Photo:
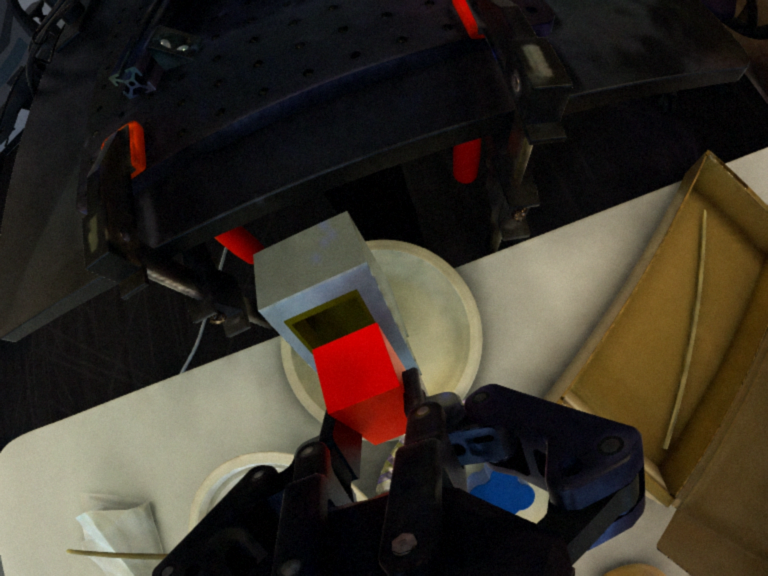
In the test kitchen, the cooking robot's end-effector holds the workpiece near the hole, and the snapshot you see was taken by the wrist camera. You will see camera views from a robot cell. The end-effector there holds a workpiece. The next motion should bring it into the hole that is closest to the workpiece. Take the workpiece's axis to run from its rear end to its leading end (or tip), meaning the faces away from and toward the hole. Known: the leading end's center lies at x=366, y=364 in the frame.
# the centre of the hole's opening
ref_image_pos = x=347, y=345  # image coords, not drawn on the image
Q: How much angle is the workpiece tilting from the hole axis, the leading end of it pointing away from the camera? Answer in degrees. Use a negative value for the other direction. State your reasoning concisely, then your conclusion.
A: Leading end at x=366, y=364
20 mm back along its center line: x=379, y=402
If it were straight, that would be at x=378, y=401
The difference has a component of 1.2 px farther from the camera
At about 0.98 px/mm, that's 1.2 / 0.98 = 1.2 mm
Its rear end leans asin(1.2 / 20) = 3° that way, so its leading end points closer to the camera
Final answer: -3

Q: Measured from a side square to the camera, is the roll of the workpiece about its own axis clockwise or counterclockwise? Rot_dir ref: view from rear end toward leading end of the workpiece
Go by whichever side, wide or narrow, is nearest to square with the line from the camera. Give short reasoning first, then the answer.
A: Across its leading end, its midline runs from x=338, y=375 to x=395, y=352
Square to the camera, that would run from x=336, y=373 to x=396, y=354
So it's rolled about 10° counterclockwise
Final answer: Counterclockwise

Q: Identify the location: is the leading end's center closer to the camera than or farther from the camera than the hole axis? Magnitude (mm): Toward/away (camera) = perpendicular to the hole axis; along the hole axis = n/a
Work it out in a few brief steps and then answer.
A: Leading end at x=366, y=364, hole at x=347, y=345
Gap along the axis ≈ 14.9 mm
Pushed straight in, it lands at x=358, y=339
Its miss has a component of 2.6 px closer to the camera
Scale that way ≈ 1.18 px/mm
Offset = 2.6 / 1.18 = 2.2 mm
Final answer: Closer, 2.2 mm

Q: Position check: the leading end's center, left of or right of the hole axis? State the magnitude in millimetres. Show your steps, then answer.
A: Leading end at x=366, y=364, hole at x=347, y=345
Gap along the axis ≈ 14.9 mm
Pushed straight in, it lands at x=358, y=339
Its miss has a component of 11.8 px right
Scale that way ≈ 2.06 px/mm
Offset = 11.8 / 2.06 = 5.7 mm
Final answer: Right, 5.7 mm
